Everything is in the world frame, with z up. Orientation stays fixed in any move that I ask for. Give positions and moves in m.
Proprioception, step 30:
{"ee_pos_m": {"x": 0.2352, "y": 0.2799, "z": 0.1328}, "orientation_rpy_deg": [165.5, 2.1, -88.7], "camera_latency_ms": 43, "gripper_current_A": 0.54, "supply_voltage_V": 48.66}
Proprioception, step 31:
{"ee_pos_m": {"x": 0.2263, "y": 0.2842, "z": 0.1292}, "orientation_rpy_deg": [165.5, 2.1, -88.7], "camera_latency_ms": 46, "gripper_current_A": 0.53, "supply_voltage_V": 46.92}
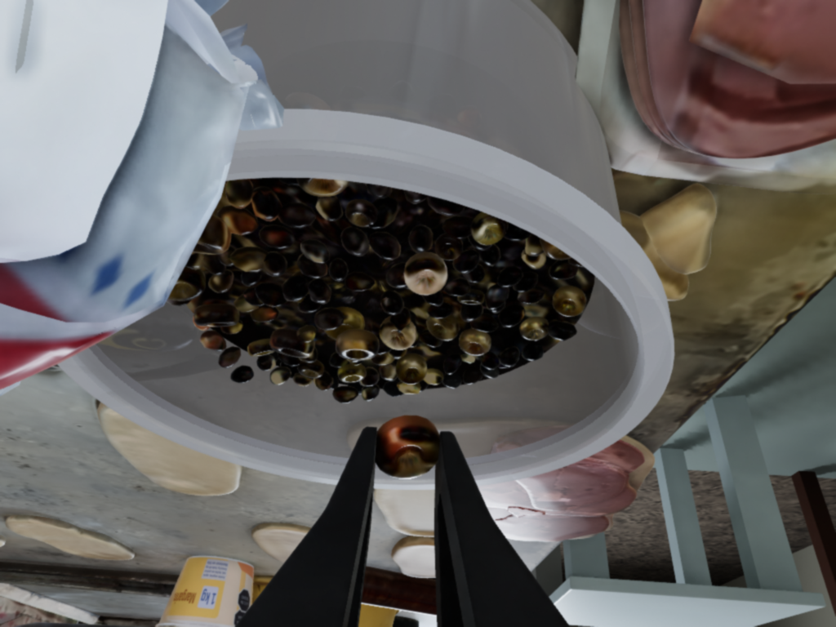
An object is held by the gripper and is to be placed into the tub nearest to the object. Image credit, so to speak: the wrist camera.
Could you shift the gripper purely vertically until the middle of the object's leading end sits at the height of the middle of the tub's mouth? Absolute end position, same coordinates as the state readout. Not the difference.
{"x": 0.2263, "y": 0.2842, "z": 0.1031}
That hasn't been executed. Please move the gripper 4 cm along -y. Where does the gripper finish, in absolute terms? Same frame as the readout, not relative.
{"x": 0.2263, "y": 0.2442, "z": 0.1292}
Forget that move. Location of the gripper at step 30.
{"x": 0.2352, "y": 0.2799, "z": 0.1328}
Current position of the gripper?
{"x": 0.2263, "y": 0.2842, "z": 0.1292}
